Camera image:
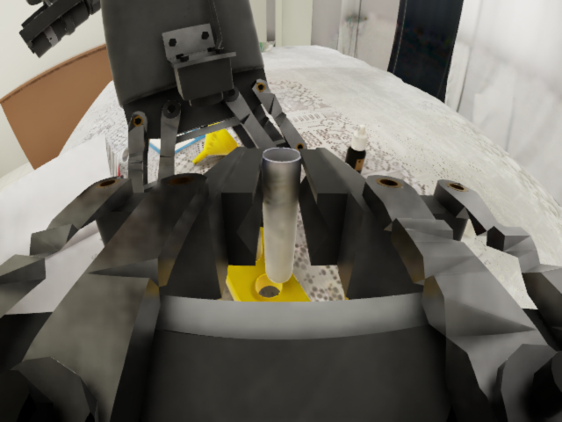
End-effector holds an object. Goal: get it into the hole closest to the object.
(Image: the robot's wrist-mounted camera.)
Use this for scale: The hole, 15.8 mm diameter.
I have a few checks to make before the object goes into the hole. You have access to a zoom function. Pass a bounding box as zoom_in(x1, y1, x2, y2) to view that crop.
zoom_in(210, 170, 360, 320)
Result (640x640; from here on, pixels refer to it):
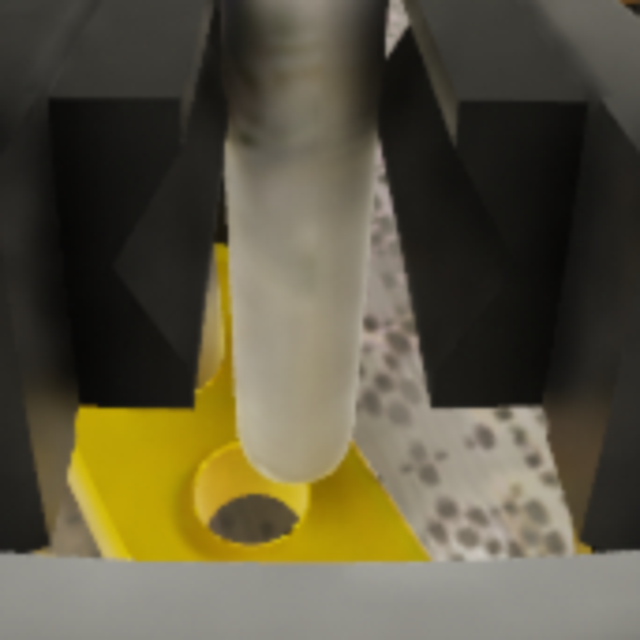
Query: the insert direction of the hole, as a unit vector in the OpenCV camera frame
[-0.01, 0.67, 0.74]
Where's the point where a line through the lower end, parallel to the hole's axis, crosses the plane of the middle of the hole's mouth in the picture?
x=294, y=469
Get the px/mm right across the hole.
7.0
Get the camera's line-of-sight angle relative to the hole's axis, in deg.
25
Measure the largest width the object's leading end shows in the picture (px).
95
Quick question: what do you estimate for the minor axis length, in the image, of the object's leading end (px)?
72
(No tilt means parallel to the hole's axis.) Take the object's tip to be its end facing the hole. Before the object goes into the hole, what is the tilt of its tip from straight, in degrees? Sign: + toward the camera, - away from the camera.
+13°
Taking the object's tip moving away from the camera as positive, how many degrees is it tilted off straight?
-13°
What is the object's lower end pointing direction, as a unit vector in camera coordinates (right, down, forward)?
[-0.02, 0.82, 0.58]
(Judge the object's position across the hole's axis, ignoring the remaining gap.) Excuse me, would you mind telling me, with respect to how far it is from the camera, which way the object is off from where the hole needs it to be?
Too far from the camera
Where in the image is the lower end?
x=294, y=454
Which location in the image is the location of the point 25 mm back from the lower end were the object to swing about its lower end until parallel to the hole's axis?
x=294, y=359
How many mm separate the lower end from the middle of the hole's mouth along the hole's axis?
5 mm
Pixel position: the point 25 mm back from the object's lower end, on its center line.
x=297, y=325
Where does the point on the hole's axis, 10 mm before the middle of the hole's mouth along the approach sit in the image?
x=248, y=461
